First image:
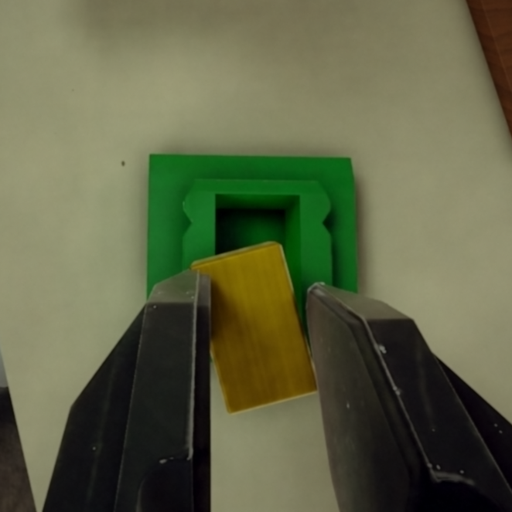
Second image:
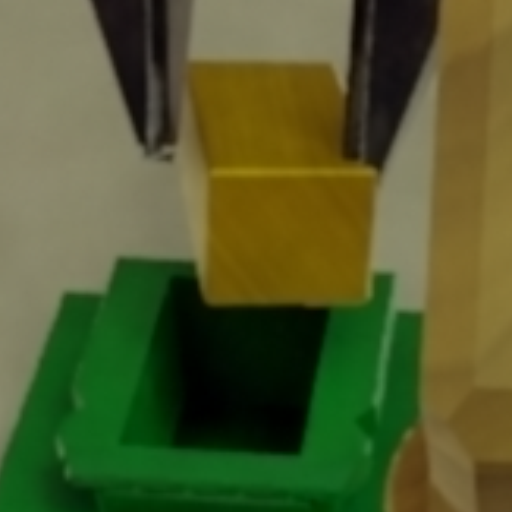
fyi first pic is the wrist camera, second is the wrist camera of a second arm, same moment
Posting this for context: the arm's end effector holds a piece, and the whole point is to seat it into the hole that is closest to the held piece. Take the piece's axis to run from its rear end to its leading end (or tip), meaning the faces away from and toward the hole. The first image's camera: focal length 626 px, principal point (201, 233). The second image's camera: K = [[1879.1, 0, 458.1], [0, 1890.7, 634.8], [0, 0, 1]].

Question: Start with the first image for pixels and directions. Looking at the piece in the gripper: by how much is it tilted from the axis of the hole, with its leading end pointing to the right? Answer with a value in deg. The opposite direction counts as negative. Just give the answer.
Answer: 4
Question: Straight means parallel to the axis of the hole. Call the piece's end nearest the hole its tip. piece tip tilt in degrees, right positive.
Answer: 4
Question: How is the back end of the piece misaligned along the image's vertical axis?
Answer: Tilted down
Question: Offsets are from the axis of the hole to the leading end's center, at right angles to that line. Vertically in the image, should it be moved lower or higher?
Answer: Higher
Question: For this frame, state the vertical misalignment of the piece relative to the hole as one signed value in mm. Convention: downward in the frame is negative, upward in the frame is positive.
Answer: -11.4 mm
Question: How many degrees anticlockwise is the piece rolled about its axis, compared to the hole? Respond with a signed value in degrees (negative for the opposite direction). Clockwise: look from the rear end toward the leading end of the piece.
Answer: 15
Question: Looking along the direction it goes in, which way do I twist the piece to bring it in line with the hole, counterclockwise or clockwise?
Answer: Twist it 15° clockwise.
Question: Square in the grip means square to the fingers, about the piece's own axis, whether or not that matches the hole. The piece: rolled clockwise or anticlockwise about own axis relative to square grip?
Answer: Anticlockwise
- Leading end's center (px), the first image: (249, 318)
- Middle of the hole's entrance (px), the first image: (258, 261)
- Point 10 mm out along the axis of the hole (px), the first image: (265, 256)
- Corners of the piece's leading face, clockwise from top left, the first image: (190, 262), (272, 240), (308, 374), (225, 395)
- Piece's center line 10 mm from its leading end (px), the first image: (252, 325)
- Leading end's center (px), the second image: (271, 245)
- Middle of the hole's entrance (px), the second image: (231, 361)
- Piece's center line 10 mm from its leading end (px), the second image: (274, 152)
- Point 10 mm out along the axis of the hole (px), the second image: (224, 277)
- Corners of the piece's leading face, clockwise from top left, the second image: (180, 187), (330, 187), (370, 308), (204, 310)
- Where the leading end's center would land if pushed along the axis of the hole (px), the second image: (274, 295)
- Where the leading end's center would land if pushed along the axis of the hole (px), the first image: (245, 318)
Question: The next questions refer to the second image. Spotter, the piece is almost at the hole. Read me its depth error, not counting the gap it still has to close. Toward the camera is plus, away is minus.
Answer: -10.6 mm
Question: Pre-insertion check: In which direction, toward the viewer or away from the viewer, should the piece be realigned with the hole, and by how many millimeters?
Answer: Toward the viewer, 10.6 mm
